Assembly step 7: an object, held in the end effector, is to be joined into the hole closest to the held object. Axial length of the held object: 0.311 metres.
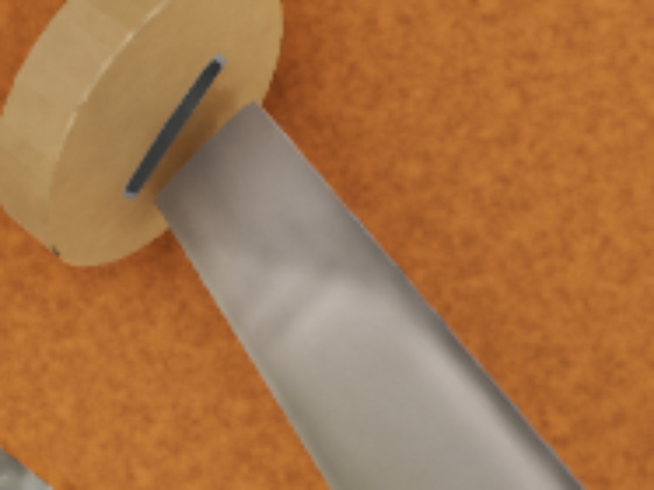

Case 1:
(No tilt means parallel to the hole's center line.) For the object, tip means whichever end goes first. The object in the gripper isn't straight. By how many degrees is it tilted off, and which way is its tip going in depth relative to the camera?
26°, tip away from the camera
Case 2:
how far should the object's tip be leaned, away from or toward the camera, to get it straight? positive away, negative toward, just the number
-26°
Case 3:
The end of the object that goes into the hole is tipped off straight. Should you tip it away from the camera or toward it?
toward
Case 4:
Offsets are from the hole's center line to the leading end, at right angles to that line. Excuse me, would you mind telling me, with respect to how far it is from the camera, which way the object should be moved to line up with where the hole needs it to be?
Nearer the camera
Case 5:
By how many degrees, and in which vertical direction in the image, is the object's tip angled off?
12° up
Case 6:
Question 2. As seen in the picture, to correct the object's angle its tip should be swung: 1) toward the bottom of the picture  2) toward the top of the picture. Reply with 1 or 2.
1
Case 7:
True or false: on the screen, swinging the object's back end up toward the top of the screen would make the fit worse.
False
